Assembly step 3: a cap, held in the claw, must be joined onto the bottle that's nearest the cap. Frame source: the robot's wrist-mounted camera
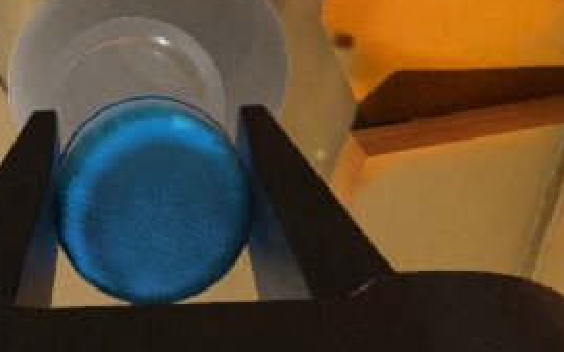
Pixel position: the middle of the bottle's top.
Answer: (124,118)
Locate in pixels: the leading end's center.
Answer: (149,188)
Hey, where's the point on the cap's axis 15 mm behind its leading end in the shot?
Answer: (155,207)
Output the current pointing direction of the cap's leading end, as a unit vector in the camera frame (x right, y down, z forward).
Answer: [-0.04, -0.07, 1.00]
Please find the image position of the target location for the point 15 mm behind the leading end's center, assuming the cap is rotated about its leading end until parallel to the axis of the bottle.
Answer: (146,216)
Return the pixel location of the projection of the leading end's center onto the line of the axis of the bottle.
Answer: (122,123)
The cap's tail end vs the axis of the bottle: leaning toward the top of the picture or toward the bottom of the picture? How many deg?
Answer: Up, 6 degrees
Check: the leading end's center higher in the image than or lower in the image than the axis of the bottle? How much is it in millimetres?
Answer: Lower, 11.1 mm
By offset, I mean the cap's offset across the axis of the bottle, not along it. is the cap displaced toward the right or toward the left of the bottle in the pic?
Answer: toward the right
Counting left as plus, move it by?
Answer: 4.6 mm
